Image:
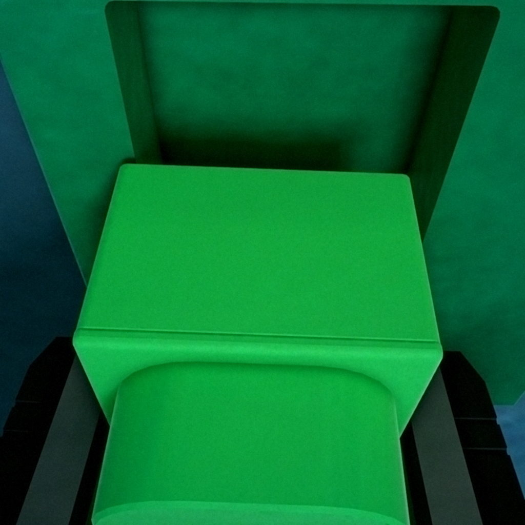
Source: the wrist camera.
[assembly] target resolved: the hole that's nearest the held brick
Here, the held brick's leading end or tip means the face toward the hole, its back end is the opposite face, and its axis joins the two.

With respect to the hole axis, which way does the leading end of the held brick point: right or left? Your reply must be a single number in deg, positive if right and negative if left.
+1
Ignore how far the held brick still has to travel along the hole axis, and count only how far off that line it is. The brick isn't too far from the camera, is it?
Yes, it is.
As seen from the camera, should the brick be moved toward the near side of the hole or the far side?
near
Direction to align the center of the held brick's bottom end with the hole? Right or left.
Right
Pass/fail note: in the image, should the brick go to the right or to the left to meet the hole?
To the right
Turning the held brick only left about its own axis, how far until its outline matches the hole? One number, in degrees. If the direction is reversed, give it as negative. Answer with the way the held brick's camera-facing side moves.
+1
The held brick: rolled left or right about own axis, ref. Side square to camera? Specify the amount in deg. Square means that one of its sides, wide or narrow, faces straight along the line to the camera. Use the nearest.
0°
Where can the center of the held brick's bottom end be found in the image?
(259, 325)
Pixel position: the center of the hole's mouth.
(286, 250)
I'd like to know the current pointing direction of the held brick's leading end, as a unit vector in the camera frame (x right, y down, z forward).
[0.03, -0.78, 0.63]
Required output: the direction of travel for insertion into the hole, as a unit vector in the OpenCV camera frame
[0.01, -0.78, 0.63]
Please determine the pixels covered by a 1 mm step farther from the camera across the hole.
4.9
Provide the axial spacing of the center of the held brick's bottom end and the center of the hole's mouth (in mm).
1.7 mm
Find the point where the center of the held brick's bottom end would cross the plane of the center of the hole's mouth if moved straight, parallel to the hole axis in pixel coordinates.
(259, 316)
